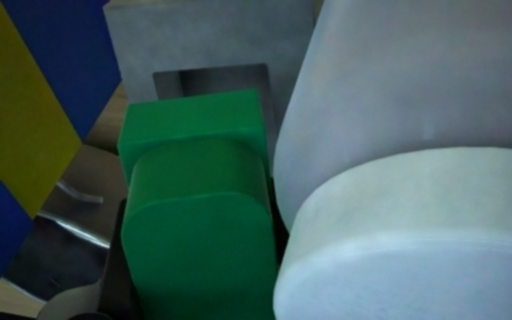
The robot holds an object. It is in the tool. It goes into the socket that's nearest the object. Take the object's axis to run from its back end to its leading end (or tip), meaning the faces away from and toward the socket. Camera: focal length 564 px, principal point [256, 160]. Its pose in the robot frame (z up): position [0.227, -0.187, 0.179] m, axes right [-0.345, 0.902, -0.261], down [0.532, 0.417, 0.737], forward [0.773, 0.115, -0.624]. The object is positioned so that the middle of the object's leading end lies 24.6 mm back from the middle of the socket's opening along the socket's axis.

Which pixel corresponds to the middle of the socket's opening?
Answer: [227, 167]
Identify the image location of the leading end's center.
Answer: [211, 203]
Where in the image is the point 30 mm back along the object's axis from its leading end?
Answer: [213, 284]
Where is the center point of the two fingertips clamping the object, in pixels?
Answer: [211, 219]
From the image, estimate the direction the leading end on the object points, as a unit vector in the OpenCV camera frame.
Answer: [-0.08, -0.52, 0.85]
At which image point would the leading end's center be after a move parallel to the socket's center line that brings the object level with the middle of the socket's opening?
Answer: [227, 156]
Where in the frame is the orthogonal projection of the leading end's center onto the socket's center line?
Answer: [211, 215]
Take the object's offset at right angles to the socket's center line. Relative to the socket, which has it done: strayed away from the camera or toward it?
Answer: toward
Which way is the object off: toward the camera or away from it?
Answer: Toward the camera, 3.6 mm.
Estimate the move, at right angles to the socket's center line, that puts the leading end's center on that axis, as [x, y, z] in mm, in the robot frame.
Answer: [3.3, 1.5, 1.2]
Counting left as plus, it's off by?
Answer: 1.0 mm
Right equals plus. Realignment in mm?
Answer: 1.0 mm
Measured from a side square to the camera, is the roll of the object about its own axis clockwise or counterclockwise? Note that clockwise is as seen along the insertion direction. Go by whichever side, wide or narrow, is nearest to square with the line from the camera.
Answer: counterclockwise
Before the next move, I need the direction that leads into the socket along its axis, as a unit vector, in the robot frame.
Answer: [0.35, 0.00, -0.94]
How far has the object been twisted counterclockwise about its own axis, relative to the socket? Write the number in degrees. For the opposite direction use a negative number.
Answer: -2
